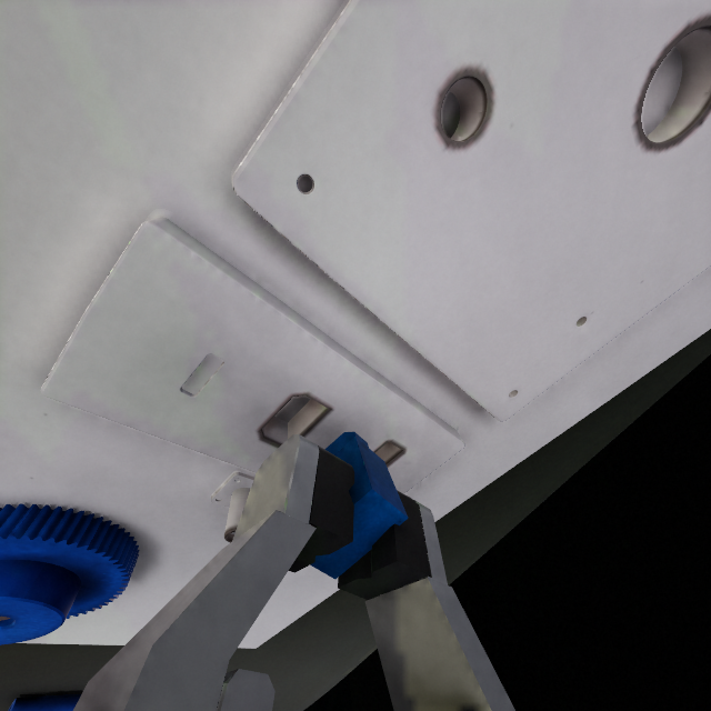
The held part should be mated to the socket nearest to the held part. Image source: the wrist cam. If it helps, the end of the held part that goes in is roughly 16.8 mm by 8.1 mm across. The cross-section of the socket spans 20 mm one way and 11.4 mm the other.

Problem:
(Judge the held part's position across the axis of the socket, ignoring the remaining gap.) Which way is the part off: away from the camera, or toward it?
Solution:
away
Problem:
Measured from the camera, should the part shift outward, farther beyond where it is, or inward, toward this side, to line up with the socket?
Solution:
Inward
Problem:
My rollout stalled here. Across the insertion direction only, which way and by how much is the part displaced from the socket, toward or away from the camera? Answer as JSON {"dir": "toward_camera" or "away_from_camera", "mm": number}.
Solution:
{"dir": "away_from_camera", "mm": 4.6}
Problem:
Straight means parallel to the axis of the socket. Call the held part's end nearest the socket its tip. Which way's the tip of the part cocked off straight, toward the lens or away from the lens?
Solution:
Away
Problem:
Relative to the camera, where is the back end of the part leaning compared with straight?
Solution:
Toward the camera
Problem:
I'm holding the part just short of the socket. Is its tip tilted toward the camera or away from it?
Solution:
Away from the camera.
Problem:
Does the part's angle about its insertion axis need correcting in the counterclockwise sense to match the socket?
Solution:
Yes.
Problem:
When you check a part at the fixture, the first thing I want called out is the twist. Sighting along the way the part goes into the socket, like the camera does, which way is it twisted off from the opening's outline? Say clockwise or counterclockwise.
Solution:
clockwise
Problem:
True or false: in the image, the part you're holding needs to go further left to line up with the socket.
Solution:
True
